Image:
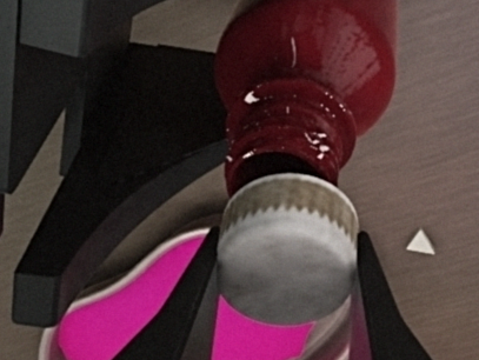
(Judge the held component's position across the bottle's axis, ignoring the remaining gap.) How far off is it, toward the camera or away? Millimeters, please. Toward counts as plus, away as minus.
-3.8 mm
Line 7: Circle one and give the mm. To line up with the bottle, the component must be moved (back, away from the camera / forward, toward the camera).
Forward, toward the camera, 3.8 mm
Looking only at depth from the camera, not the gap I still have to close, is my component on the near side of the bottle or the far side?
It's on the far side.
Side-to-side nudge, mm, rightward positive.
-4.6 mm
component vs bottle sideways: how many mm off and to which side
4.6 mm, right
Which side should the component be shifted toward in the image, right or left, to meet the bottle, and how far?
Left, 4.6 mm
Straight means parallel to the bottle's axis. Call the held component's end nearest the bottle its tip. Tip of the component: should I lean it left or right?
Right.
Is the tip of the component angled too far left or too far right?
Too far left
